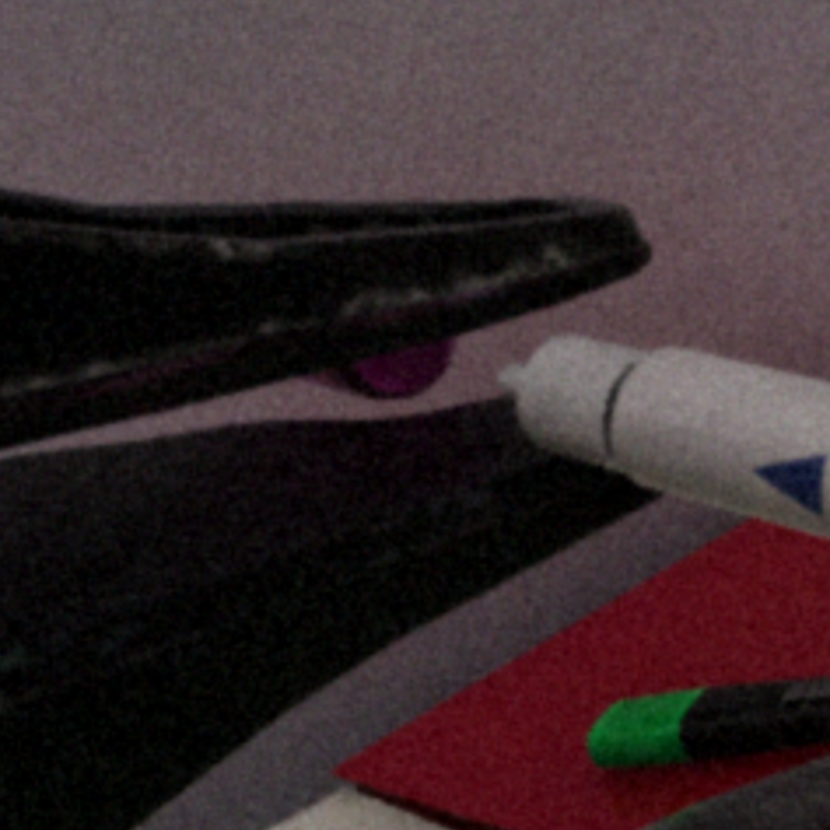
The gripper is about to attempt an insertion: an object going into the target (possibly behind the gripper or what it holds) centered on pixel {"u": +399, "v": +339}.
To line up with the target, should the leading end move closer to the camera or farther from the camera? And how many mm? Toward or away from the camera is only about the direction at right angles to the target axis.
Farther, 7.8 mm

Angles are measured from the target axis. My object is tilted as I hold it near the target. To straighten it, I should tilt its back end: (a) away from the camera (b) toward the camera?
b

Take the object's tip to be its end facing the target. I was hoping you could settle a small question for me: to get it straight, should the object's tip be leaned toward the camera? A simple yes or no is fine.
No
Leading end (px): [503, 377]
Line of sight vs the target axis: 28°

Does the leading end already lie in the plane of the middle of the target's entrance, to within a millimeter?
No
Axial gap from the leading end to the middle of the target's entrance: 29.7 mm
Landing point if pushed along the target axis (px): [303, 334]
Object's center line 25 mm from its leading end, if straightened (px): [729, 426]
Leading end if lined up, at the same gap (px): [604, 380]
